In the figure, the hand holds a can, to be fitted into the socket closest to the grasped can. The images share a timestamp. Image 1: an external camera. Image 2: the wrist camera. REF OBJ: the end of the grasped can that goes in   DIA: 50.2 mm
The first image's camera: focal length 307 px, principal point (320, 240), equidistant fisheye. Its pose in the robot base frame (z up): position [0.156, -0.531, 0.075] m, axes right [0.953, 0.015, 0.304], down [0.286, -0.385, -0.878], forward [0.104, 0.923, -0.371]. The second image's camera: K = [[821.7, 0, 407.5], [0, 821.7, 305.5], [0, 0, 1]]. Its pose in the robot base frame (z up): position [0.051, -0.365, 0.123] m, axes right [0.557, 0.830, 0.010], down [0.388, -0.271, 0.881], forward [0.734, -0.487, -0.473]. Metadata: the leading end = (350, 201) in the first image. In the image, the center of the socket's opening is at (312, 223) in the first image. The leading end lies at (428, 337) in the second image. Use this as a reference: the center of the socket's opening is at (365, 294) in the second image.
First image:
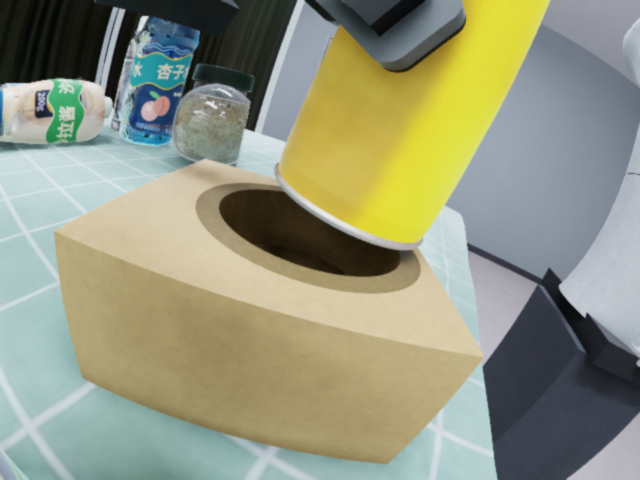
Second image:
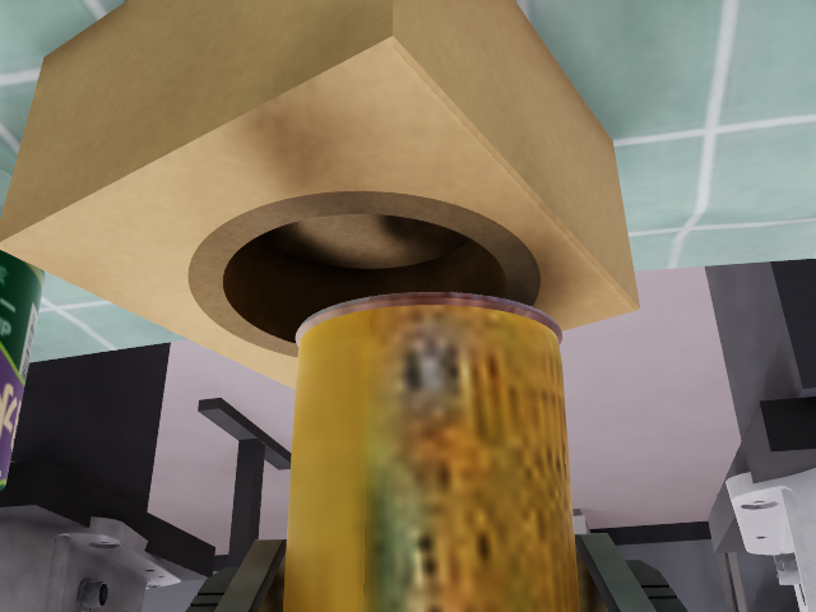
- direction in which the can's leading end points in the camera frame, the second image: [0.00, -0.94, 0.34]
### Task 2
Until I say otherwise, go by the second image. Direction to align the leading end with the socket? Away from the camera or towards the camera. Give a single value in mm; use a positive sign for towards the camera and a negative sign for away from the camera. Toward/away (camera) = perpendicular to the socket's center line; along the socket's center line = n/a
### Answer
3.1
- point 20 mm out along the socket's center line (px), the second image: (364, 391)
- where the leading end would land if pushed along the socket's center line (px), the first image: (342, 223)
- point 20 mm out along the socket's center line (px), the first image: (335, 157)
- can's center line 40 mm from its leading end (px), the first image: (411, 83)
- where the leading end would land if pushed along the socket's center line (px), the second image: (427, 301)
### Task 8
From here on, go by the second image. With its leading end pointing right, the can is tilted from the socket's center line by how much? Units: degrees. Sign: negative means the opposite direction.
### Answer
1
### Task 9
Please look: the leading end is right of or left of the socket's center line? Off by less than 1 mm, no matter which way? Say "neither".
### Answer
right
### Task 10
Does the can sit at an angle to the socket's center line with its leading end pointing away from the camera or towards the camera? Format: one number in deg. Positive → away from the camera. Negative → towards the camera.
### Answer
-8
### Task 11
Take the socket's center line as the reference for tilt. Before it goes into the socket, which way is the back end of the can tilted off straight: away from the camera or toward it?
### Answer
The back end is tilted 8° away from the camera.
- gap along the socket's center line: 7.8 mm
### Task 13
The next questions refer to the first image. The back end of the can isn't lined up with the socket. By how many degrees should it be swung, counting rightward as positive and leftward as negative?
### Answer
-7°
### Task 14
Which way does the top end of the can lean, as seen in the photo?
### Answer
Right
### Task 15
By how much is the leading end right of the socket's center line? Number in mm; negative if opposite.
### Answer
8.3
